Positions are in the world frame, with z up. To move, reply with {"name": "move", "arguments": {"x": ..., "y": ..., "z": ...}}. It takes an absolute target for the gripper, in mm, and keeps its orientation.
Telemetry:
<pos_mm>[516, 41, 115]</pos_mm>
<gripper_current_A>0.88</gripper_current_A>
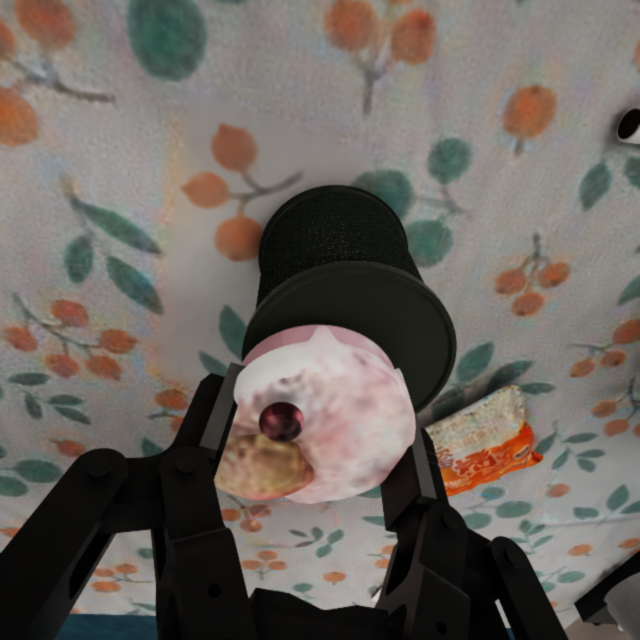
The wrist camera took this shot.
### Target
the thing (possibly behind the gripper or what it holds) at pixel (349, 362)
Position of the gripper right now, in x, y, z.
[516, 41, 115]
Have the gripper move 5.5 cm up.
{"name": "move", "arguments": {"x": 516, "y": 41, "z": 170}}
